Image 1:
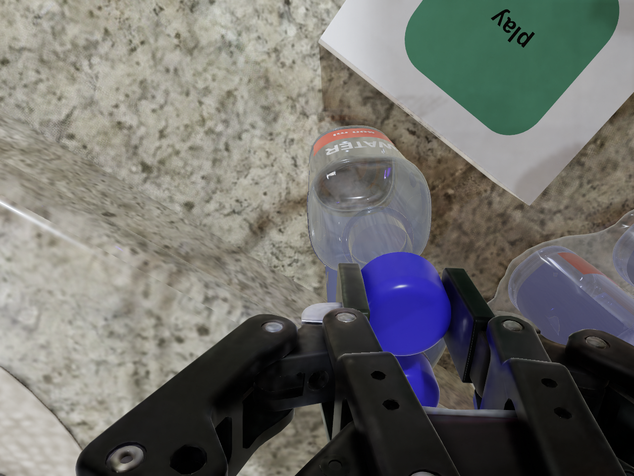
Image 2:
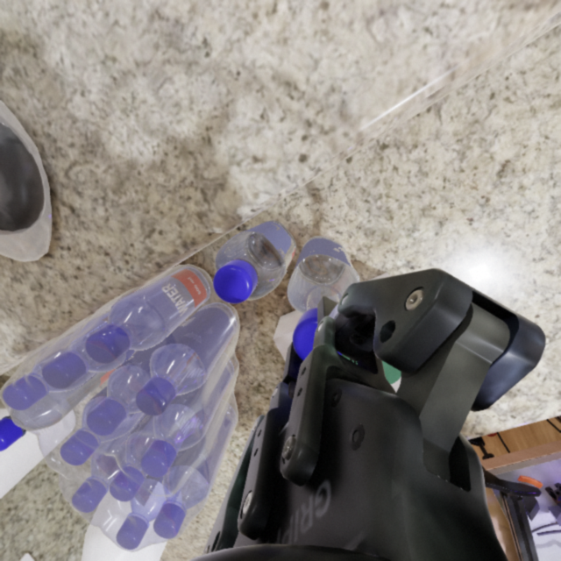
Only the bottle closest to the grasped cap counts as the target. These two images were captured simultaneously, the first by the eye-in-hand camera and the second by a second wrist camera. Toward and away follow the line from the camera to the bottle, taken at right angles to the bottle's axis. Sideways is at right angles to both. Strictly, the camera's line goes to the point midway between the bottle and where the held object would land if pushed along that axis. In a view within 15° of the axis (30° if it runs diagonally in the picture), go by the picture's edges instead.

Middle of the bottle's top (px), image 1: (381, 252)
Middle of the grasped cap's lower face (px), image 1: (396, 289)
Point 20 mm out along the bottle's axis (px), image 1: (389, 272)
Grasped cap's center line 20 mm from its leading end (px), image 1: (405, 324)
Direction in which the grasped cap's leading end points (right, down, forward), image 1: [0.01, -0.45, 0.89]
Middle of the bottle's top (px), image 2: (323, 310)
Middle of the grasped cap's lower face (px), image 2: (320, 330)
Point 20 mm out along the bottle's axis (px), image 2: (323, 322)
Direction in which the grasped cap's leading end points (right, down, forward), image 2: [0.23, -0.24, 0.94]
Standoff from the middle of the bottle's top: 0.0310 m
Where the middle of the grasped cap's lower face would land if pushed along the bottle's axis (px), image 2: (320, 310)
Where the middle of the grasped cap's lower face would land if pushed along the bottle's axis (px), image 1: (384, 256)

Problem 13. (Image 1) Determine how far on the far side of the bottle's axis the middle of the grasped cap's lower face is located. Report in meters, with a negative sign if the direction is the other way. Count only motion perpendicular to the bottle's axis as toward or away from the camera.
0.0019

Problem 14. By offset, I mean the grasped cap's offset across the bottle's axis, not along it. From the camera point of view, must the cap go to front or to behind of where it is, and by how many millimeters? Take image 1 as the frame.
To front, 1.9 mm

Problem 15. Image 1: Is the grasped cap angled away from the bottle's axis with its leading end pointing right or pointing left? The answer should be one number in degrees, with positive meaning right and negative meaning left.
3

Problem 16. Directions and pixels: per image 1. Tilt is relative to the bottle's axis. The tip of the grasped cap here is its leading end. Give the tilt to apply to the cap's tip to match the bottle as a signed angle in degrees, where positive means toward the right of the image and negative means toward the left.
-3°

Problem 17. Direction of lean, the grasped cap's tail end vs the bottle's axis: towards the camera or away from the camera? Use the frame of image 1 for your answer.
Away

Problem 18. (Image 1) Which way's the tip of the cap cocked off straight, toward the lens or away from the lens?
Toward

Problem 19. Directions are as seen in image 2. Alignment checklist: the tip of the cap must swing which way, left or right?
left

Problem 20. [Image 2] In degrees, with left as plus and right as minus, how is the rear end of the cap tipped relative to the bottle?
+5°

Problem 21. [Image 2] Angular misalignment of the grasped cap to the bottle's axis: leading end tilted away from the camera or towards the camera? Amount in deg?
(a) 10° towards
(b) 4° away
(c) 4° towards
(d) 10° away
b
